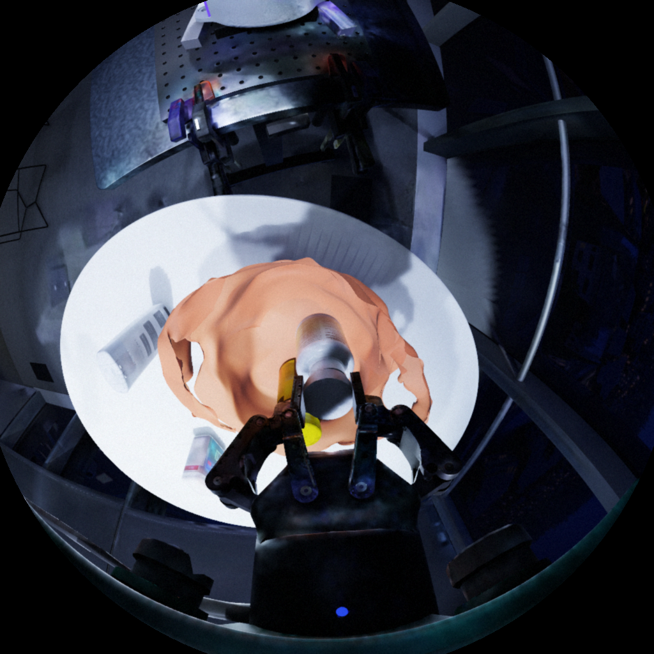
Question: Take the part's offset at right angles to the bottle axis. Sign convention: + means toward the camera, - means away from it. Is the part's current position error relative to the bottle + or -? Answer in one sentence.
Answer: The error is +.
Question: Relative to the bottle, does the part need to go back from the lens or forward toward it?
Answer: Back from the lens, 6.1 mm.
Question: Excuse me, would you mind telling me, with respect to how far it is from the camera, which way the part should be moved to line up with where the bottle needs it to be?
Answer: Farther from the camera
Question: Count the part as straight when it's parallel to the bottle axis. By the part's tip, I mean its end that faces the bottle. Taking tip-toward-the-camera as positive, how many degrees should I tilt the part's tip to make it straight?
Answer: 8 degrees
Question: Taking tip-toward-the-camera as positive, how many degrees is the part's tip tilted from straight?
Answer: -8 degrees
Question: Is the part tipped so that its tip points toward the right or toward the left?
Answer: Its tip points toward the right.
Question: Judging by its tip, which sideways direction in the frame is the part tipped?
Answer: Right
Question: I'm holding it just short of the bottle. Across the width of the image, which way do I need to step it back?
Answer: To the right.
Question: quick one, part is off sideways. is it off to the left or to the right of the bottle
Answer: to the left
